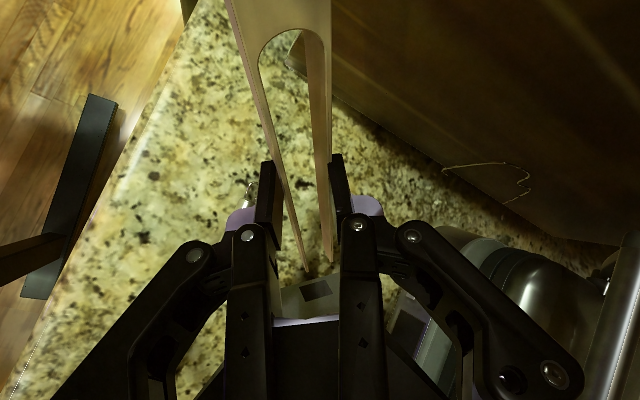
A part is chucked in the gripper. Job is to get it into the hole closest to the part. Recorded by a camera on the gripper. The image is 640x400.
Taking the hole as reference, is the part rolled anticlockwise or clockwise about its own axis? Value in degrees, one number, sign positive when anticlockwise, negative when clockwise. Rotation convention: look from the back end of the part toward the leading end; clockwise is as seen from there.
1

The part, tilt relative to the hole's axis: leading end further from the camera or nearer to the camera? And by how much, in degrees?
Further, 33 degrees

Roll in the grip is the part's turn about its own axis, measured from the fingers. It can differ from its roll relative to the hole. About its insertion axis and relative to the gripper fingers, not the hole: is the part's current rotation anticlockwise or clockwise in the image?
anticlockwise

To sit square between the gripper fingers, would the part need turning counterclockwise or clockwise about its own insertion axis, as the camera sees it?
Clockwise

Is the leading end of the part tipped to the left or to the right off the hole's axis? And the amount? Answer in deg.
Right, 2 degrees

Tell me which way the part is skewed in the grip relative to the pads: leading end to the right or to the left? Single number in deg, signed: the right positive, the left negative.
-1

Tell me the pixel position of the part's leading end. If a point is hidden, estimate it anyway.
x=316, y=259

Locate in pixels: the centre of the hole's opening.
x=315, y=290

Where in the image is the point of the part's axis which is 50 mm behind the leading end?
x=312, y=235

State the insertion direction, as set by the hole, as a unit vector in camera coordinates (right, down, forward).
[0.03, 0.90, 0.43]

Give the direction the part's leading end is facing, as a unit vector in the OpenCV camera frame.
[0.04, 0.52, 0.85]

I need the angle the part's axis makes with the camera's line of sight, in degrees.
20 degrees

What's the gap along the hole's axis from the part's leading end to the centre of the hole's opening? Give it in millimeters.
36 mm

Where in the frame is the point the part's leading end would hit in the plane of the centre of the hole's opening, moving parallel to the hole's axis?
x=317, y=290
